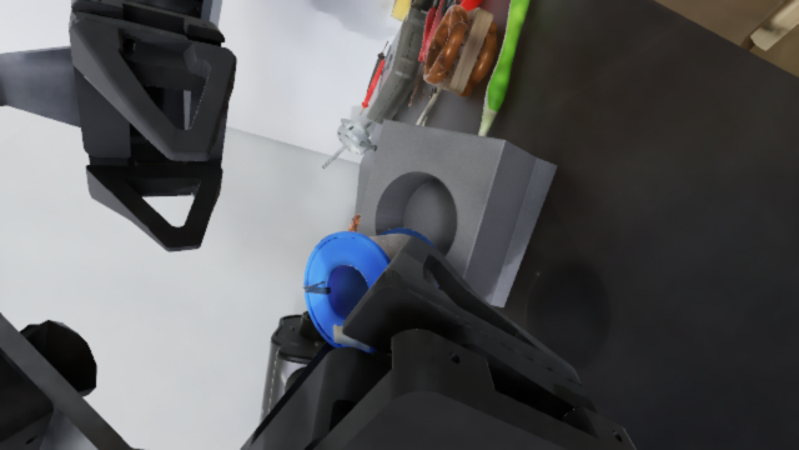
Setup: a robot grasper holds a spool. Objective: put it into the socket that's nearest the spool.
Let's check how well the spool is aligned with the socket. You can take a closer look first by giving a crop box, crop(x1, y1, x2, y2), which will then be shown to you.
crop(280, 110, 620, 450)
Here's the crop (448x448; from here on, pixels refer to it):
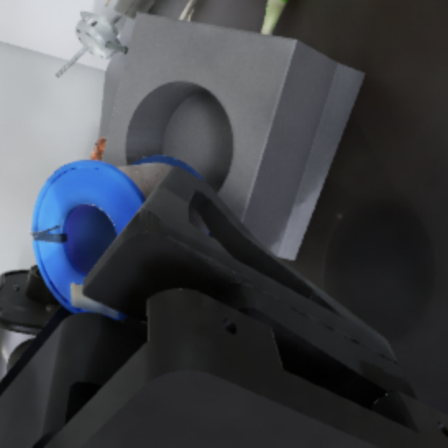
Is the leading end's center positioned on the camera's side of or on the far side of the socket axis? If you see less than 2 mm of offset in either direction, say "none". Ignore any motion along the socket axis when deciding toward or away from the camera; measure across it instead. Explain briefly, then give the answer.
Leading end at (162, 218), socket at (175, 146)
Gap along the axis ≈ 2.9 mm
Pushed straight in, it lands at (166, 217)
Its miss has a component of 11.7 px away from the camera
Scale that way ≈ 2.16 px/mm
Offset = 11.7 / 2.16 = 5.4 mm
Answer: far side
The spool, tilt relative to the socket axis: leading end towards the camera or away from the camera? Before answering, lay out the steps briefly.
If it were straight, the spool would be seen about 37° from end-on
It's seen about 34° from end-on
Its back end leans 37 - 34 = 3° towards the camera, so its leading end points away from the camera
Answer: away
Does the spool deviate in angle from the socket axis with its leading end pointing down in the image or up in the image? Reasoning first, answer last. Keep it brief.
Leading end at (162, 218)
30 mm back along its center line: (111, 234)
If it were straight, that would be at (107, 226)
The difference has a component of 7.5 px down in the image
At about 3.14 px/mm, that's 7.5 / 3.14 = 2.4 mm
Its back end leans asin(2.4 / 30) = 5° that way, so its leading end points up in the image
Answer: up
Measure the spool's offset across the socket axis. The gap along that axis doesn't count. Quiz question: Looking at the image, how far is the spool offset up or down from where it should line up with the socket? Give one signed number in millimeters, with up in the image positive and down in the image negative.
-26.4 mm
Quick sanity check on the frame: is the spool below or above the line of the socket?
Below
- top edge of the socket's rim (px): (171, 81)
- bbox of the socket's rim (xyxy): [125, 81, 233, 212]
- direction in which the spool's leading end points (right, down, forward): [0.55, -0.05, 0.83]
